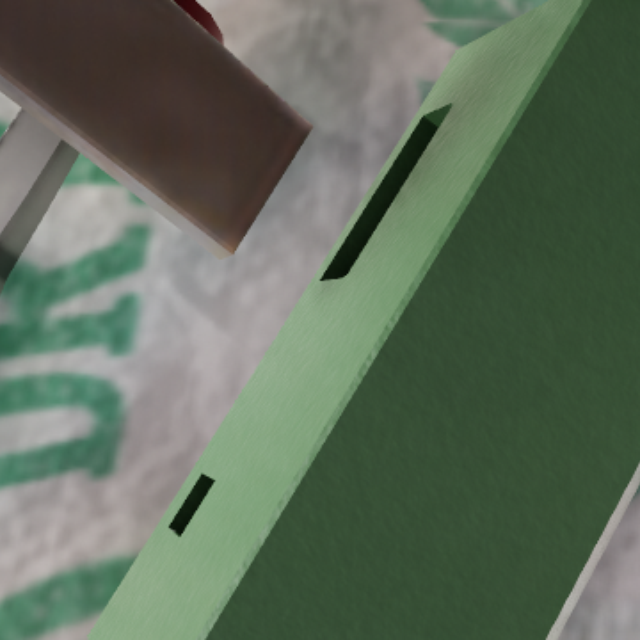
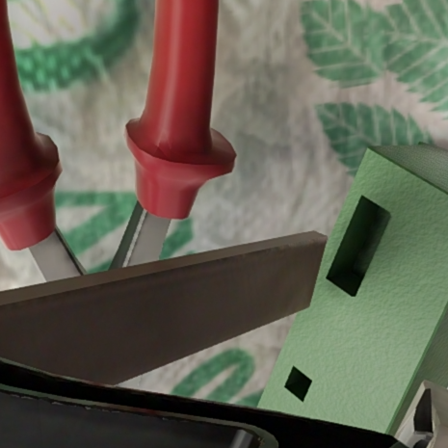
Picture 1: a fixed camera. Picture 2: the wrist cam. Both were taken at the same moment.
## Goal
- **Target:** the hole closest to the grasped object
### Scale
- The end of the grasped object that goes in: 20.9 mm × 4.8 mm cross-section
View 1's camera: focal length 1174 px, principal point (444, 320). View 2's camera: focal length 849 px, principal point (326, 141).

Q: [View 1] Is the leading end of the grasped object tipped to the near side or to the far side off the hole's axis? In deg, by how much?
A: Far side, 5°
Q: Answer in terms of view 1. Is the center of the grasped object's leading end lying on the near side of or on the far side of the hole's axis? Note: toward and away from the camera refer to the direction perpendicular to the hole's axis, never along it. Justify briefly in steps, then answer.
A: View 1: leading end at (269, 193), hole at (386, 192)
View 2: leading end at (312, 269), hole at (358, 246)
Let g be the gap along the axis, d the offset away from view 1's camera, and s the offset downward in view 1
s ≈ 8.7 mm
In view 1 it looks 11.8 mm out along the axis: 0.97 g + 0.23 d - 0.01 s = 11.8
In view 2 it looks 3.4 mm across the axis (down is positive): -0.83 d + 0.56 s = 3.4
Solving: g = 11.8 mm, d = 1.8 mm
So: Far side
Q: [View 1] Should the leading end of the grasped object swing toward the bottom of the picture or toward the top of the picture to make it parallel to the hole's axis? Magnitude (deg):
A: Up, 4°
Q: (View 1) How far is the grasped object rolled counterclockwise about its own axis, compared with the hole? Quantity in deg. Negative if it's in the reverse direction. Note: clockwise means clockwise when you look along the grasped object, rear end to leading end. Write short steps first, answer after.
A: Across its leading end, its midline runs from (227, 257) to (309, 132)
Matched to the hole, that would run from (222, 258) to (315, 129)
So it's rolled about 10° counterclockwise
So: 10
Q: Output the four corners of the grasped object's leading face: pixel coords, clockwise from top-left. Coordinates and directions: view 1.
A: (301, 135), (318, 127), (235, 255), (219, 260)
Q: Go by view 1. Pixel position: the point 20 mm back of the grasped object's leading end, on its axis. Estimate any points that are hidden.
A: (141, 88)
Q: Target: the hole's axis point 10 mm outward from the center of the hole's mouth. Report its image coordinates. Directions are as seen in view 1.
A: (323, 145)
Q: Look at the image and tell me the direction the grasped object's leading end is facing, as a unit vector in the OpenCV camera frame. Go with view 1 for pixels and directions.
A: [0.70, 0.58, 0.41]
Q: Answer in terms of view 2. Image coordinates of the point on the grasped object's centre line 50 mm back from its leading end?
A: (202, 303)
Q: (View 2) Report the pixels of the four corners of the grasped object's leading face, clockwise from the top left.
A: (314, 230), (329, 236), (310, 308), (295, 302)
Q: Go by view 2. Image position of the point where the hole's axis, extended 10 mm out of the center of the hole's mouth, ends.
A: (338, 251)
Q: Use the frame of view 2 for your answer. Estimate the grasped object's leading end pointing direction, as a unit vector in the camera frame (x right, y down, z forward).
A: [0.46, -0.01, 0.89]
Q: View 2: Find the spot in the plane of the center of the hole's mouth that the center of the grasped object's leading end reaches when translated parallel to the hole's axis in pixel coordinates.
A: (336, 263)
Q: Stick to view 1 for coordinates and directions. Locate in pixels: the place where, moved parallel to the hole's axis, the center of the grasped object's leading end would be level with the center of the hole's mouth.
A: (344, 245)
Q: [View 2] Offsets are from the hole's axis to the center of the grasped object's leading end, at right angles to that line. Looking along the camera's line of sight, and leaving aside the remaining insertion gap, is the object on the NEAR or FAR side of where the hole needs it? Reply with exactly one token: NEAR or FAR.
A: FAR
